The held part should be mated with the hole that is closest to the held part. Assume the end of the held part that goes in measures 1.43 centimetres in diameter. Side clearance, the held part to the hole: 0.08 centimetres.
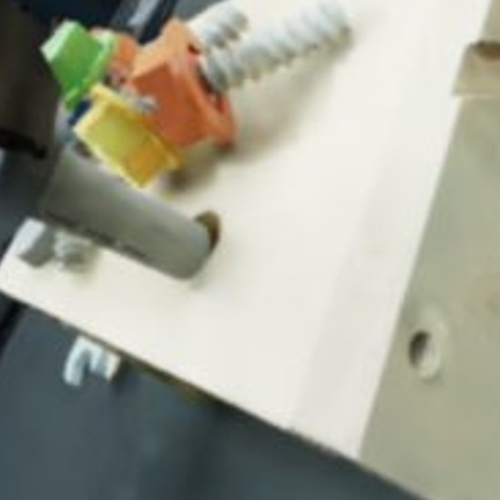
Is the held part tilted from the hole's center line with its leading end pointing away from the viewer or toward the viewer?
Away
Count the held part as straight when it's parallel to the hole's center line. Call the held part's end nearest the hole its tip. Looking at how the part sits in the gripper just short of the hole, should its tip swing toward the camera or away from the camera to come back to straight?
Its tip should swing 7° toward the camera.
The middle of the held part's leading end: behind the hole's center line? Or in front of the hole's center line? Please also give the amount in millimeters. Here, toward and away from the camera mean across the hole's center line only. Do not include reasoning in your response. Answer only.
In front, 3 mm
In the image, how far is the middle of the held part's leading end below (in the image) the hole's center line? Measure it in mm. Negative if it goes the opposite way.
3
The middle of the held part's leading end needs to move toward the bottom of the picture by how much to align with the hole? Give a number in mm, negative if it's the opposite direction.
-3
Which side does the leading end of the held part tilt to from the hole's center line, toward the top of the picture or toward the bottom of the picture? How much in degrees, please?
Up, 5°
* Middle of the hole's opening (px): (196, 241)
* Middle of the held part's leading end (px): (188, 252)
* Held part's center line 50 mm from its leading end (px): (3, 161)
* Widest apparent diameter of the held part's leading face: 61 px
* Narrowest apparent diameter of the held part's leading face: 38 px
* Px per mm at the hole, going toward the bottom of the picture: 4.2
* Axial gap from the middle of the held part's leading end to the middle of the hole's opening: 2 mm
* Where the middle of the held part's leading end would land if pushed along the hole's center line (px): (194, 255)
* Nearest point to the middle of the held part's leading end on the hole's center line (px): (190, 237)
